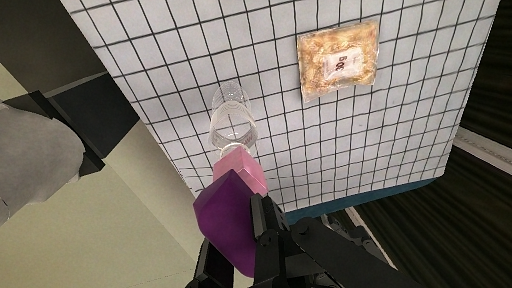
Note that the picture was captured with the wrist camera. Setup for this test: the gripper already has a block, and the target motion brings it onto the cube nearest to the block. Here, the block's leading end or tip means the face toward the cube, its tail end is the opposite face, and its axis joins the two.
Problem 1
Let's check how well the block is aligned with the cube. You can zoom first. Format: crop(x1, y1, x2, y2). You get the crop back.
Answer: crop(150, 98, 340, 288)
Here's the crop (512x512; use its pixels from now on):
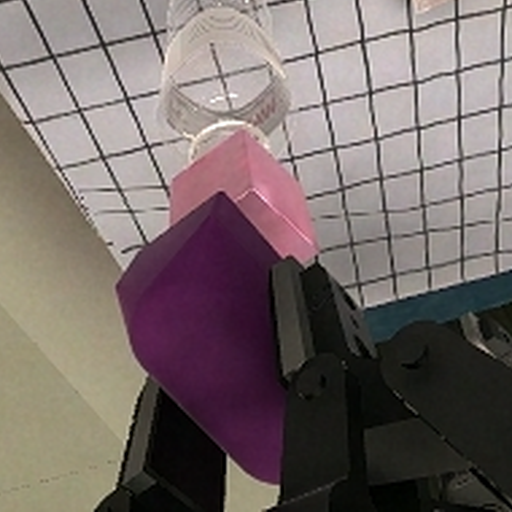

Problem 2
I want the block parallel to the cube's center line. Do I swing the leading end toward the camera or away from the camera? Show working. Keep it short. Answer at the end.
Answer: If it were straight, the block would be seen about 51° from end-on
It's seen about 33° from end-on
Its tail end leans 51 - 33 = 18° toward the camera, so its leading end points away from the camera
Final answer: toward

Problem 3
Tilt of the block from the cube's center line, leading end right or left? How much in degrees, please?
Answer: right, 6°
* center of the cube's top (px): x=246, y=251
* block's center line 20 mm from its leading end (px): x=246, y=351
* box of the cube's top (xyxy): [163, 188, 323, 305]
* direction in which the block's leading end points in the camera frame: [-0.02, -0.24, 0.97]
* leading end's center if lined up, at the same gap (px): x=251, y=302
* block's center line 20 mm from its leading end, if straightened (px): x=257, y=370
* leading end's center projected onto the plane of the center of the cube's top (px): x=245, y=252
